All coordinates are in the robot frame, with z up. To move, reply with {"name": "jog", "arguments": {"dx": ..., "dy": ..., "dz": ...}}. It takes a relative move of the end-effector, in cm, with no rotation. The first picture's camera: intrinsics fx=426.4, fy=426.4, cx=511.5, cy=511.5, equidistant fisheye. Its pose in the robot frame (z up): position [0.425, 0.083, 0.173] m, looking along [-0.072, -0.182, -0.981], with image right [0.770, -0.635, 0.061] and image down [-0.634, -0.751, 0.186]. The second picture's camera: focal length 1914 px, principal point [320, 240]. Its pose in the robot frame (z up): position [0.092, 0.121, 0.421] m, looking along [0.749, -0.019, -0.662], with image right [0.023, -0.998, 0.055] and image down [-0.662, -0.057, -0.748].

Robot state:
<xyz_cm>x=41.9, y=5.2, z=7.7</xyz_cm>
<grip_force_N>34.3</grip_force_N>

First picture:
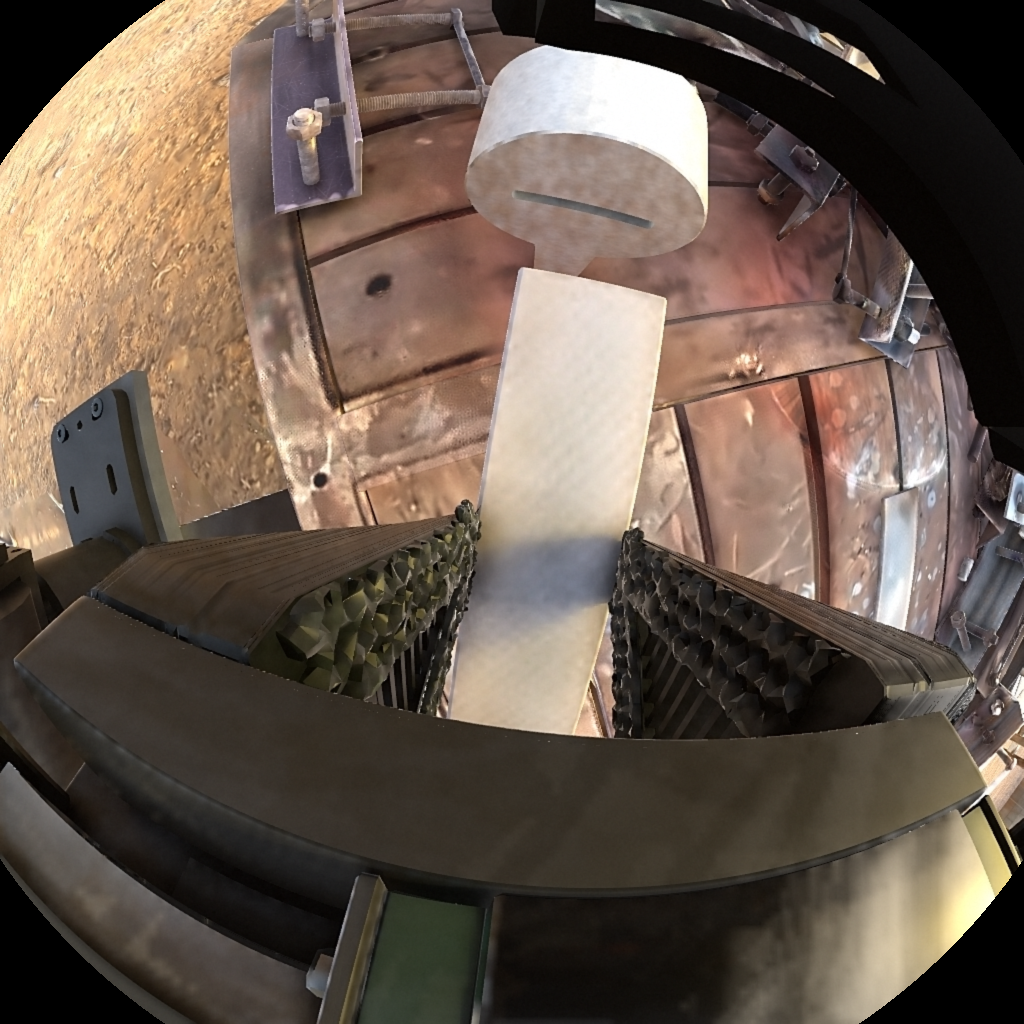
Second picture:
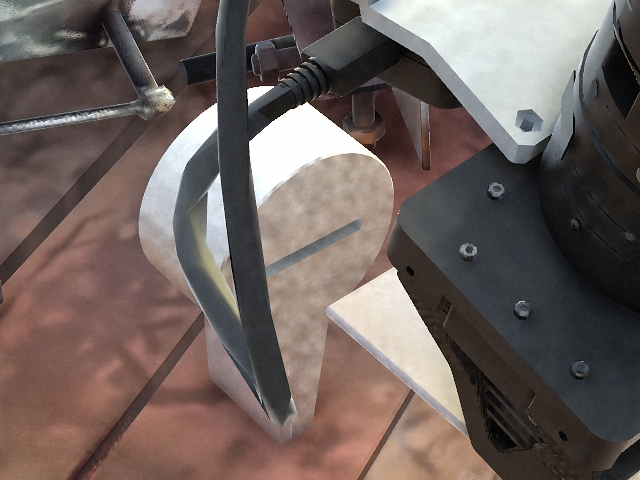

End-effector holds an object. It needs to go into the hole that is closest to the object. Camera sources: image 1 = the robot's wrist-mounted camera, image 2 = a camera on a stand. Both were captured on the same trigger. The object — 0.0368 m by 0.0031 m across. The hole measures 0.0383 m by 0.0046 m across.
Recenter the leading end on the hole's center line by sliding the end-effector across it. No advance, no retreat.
{"name": "jog", "arguments": {"dx": -0.3, "dy": 0.3, "dz": -0.4}}

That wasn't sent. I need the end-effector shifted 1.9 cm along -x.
{"name": "jog", "arguments": {"dx": -1.9, "dy": 0.0, "dz": 0.0}}
